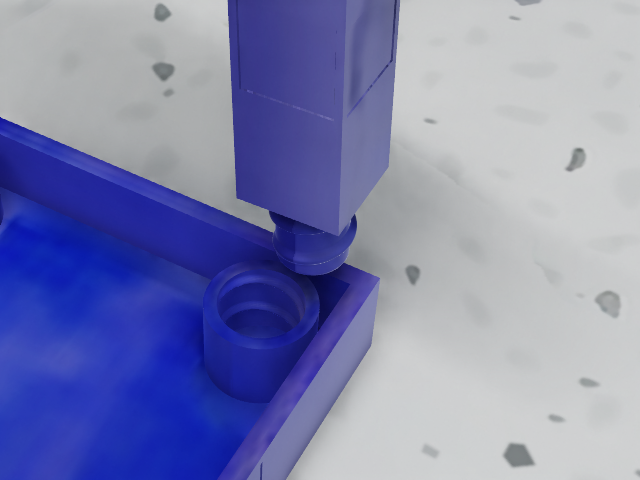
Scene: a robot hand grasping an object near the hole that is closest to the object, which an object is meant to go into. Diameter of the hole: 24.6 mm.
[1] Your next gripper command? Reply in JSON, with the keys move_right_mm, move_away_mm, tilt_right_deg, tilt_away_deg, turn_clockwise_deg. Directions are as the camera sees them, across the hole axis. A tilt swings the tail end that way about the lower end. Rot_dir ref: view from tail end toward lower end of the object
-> {"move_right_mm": -13.5, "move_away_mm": -10.3, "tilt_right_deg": 2, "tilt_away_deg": -2, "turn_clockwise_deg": 0}
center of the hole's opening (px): [261, 303]
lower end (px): [312, 249]
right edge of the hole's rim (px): [306, 305]
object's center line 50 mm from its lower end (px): [314, 109]
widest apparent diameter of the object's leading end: 73 px
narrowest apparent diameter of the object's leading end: 53 px
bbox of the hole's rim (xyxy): [216, 269, 306, 338]
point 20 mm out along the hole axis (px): [262, 255]
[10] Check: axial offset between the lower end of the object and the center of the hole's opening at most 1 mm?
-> no
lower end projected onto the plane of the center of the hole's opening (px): [310, 277]
